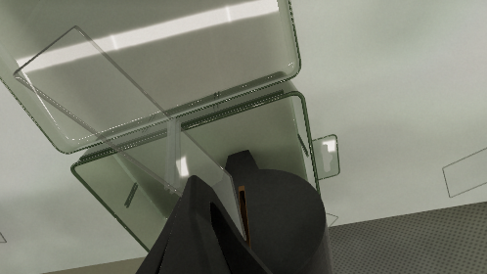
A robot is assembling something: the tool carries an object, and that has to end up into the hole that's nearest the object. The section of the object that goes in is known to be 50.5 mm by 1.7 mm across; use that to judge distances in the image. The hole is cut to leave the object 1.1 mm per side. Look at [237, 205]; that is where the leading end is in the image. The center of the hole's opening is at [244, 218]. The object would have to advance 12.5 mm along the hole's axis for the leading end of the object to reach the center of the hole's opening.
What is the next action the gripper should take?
Tilt the object's tail end 17° right and 5° farther from the camera, pivoting on its leading end. Roll it 4° clockwise, as seen from its tail end. Then push it straight in.
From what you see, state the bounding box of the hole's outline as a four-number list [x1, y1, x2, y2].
[239, 190, 250, 255]
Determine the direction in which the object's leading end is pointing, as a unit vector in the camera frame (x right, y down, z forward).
[0.54, 0.54, 0.65]
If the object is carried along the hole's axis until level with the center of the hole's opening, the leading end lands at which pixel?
[243, 218]
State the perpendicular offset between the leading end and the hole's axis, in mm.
0
